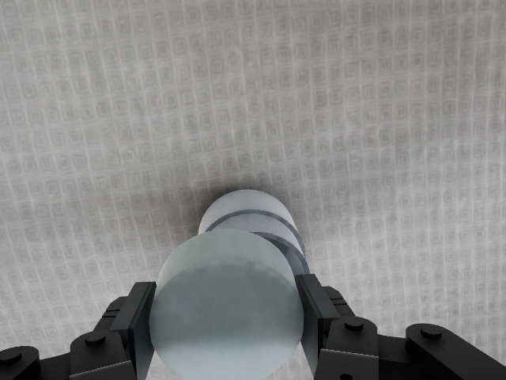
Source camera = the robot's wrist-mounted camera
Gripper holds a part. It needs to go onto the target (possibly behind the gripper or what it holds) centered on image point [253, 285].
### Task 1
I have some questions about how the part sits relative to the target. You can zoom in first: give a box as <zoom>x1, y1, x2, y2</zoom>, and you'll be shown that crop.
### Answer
<zoom>140, 120, 400, 380</zoom>
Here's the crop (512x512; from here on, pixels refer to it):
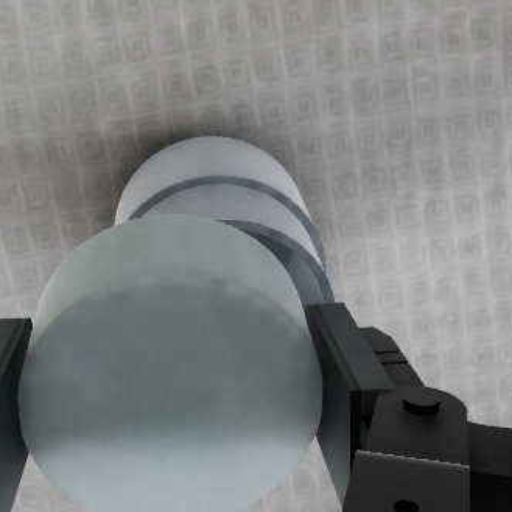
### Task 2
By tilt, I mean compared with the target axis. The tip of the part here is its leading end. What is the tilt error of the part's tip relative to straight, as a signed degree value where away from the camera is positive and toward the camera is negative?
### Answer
-5°
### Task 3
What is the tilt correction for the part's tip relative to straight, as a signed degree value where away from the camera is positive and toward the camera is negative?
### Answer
+5°
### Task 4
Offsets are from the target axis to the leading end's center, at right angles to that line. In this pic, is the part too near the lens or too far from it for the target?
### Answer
Too near
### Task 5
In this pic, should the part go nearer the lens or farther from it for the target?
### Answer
Farther
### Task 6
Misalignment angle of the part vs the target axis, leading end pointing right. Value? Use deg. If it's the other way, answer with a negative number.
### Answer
0
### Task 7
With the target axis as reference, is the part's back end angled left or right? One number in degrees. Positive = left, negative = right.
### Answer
0
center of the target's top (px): (224, 326)
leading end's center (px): (170, 334)
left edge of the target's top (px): (109, 335)
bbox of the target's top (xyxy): [111, 221, 334, 423]
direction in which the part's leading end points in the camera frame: [-0.07, -0.35, 0.93]
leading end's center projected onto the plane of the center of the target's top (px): (170, 327)
